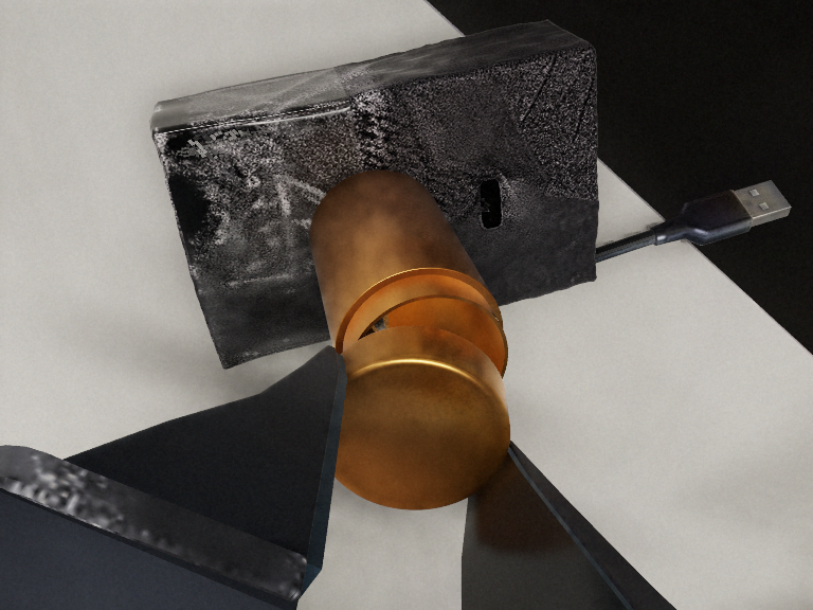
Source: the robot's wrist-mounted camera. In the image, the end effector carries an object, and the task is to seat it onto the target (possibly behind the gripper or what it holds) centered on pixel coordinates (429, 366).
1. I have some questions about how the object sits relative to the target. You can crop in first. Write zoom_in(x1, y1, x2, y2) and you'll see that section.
zoom_in(210, 240, 560, 590)
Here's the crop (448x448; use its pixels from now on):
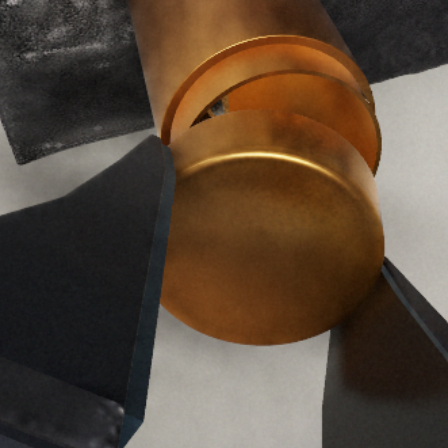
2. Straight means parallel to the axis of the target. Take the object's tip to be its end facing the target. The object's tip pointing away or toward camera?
away
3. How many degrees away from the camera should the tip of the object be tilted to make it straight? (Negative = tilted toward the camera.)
-4.9°
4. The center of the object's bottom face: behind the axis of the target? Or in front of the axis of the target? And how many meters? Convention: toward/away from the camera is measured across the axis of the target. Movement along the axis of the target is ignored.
0.0027 m behind
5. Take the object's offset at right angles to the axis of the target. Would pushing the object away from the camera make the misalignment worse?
Yes
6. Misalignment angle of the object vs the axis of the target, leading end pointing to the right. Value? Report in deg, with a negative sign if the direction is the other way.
12.3
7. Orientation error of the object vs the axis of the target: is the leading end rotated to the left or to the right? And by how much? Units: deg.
12.3° right
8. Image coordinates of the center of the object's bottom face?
[261, 209]
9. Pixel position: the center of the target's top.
[281, 161]
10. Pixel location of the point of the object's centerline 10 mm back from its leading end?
[259, 254]
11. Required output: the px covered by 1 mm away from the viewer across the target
5.5
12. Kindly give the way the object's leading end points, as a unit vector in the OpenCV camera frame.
[0.03, -0.49, 0.87]
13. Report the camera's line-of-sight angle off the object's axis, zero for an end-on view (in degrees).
36.5
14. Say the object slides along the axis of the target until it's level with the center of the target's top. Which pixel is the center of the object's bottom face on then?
[253, 187]
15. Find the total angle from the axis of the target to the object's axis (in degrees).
13.3
